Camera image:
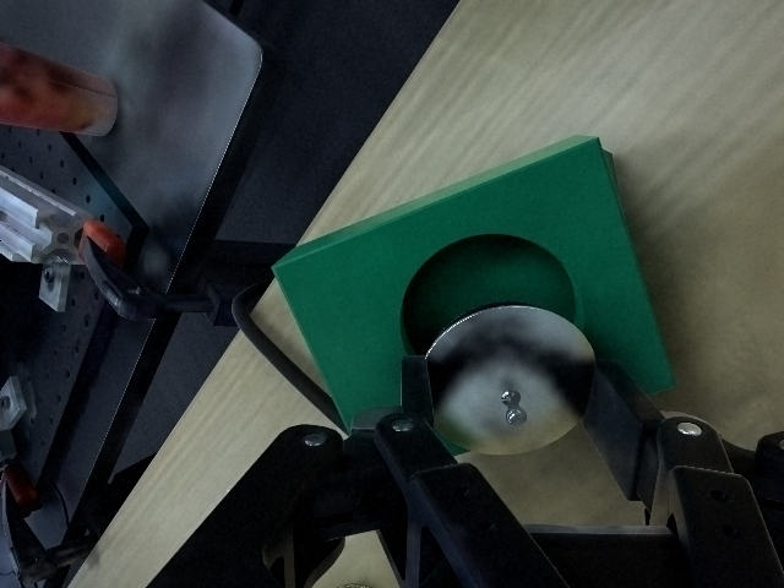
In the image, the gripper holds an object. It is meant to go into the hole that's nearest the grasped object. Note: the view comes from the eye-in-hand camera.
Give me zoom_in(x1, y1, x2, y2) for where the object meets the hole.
zoom_in(290, 160, 670, 540)
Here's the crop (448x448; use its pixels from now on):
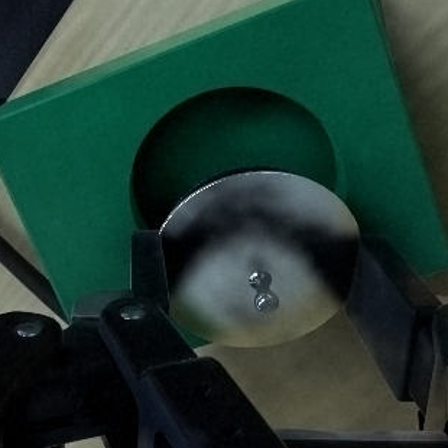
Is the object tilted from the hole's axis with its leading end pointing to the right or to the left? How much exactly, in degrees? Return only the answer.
1° left
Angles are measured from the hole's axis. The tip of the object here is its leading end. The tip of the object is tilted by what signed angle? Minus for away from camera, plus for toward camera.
+11°
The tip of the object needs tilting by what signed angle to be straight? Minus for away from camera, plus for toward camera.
-11°
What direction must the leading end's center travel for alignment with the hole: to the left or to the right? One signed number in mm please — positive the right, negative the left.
0
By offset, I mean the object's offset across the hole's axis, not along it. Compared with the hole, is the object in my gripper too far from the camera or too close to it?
It's too far from the camera.
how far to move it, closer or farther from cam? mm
closer, 13 mm
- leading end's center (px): (250, 247)
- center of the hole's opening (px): (236, 192)
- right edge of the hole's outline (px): (344, 168)
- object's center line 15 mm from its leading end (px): (261, 283)
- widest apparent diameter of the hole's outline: 217 px
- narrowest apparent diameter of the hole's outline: 202 px
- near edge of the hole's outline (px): (211, 90)
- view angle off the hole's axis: 19°
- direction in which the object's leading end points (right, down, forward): [0.01, -0.44, 0.90]
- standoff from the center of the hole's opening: 5 mm
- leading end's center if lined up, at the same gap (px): (237, 199)
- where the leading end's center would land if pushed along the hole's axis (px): (249, 239)
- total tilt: 11°
